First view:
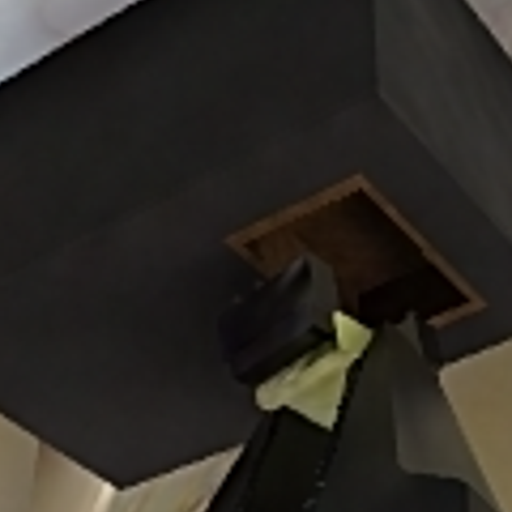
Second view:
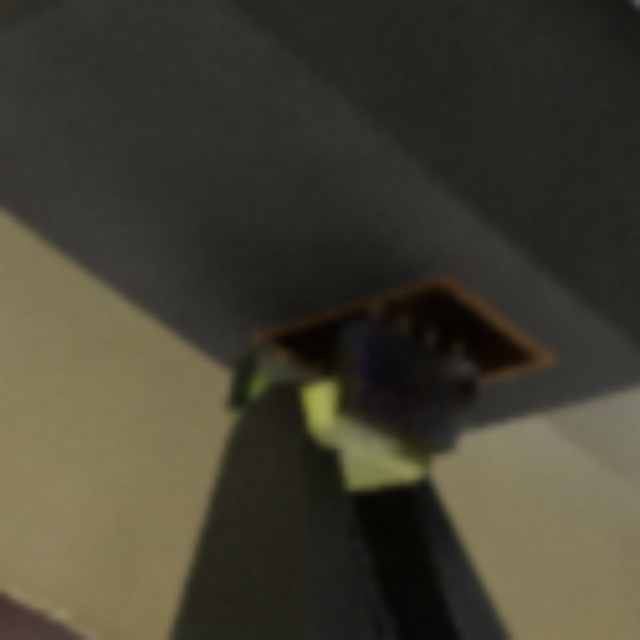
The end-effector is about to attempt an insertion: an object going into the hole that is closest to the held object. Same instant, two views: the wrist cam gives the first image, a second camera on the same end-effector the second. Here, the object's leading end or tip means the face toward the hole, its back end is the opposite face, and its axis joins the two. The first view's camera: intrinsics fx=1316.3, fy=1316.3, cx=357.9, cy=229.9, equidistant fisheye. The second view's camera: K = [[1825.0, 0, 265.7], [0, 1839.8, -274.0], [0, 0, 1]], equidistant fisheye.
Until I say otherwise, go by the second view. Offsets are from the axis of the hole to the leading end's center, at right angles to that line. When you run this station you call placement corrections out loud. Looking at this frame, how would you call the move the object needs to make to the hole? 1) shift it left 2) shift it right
2
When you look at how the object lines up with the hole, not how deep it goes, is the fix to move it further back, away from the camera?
Yes
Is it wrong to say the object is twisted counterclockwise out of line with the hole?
No
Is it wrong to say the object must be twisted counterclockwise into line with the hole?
Yes
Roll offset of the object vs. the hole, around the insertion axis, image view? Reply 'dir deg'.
ccw 8
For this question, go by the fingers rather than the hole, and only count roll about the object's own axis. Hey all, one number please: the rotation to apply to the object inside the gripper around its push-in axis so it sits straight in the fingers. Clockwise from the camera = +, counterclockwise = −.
5°
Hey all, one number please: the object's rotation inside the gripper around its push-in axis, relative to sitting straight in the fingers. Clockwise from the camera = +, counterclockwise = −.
-5°
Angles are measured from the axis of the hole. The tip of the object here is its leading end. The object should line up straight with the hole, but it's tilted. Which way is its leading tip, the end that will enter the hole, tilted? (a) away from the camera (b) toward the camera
b
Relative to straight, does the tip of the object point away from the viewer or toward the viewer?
toward
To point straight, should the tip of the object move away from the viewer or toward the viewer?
away
